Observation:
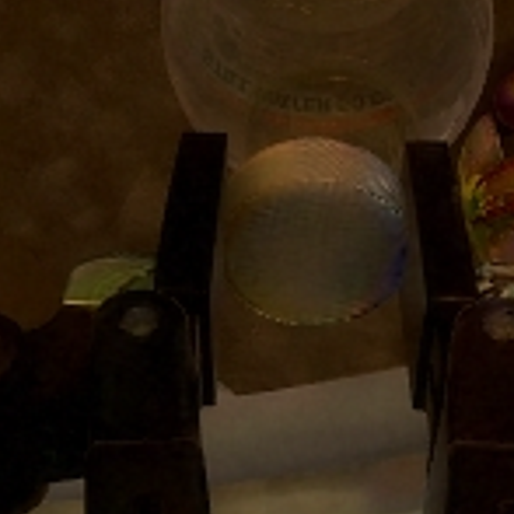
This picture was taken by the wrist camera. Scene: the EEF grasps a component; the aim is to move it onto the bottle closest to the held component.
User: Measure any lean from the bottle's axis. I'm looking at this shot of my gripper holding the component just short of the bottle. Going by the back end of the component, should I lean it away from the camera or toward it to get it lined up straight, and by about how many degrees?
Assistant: Away from the camera, 4°
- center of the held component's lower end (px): x=313, y=215
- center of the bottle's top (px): x=333, y=182
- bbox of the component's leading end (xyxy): [217, 137, 409, 285]
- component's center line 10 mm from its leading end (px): x=314, y=257
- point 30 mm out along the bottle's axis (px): x=338, y=322
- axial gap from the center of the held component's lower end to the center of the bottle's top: 7.7 mm
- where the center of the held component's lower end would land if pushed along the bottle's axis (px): x=313, y=183
